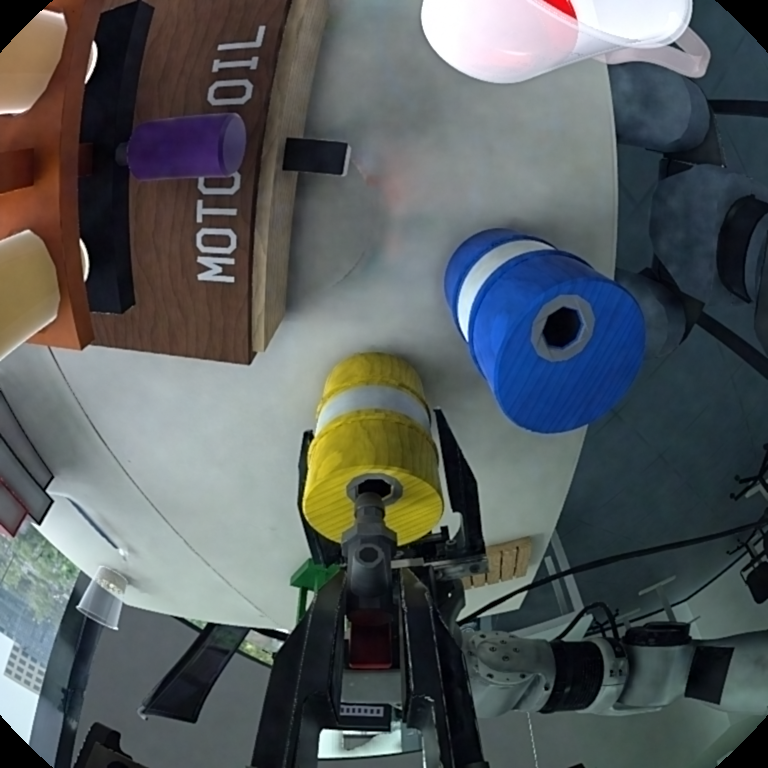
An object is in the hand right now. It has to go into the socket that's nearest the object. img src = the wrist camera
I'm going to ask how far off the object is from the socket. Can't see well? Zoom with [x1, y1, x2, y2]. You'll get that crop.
[290, 440, 450, 600]
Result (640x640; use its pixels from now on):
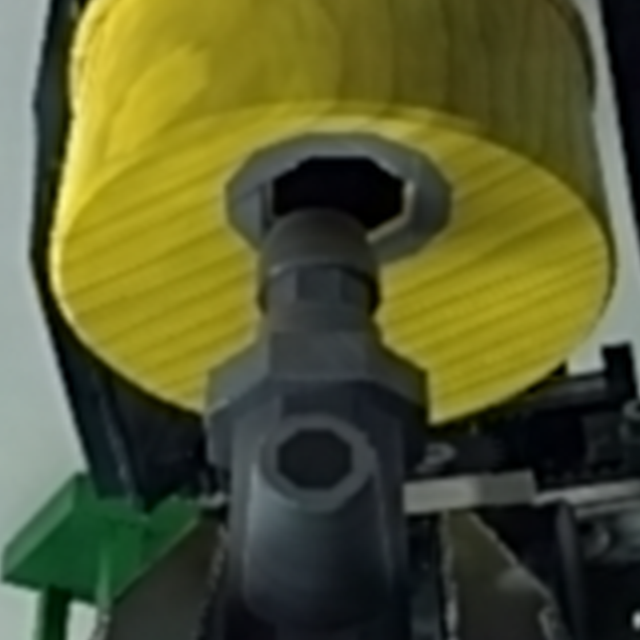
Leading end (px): (318, 239)
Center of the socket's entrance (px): (338, 205)
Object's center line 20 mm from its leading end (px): (318, 403)
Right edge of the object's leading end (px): (371, 239)
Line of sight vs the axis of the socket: 51 deg
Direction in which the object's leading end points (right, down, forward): [-0.03, -0.48, 0.88]
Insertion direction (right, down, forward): [-0.03, -0.55, 0.83]
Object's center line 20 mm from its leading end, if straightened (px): (319, 413)
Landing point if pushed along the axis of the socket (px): (318, 224)

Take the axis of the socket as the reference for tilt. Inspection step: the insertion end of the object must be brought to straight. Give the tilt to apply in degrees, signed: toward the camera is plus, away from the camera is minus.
5°

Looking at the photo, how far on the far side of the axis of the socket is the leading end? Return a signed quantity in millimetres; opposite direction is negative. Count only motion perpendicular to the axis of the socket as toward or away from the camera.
3.1

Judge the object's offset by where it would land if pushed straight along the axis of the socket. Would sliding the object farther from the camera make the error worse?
Yes

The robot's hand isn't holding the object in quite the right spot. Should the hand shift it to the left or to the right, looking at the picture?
It should shift it to the right.
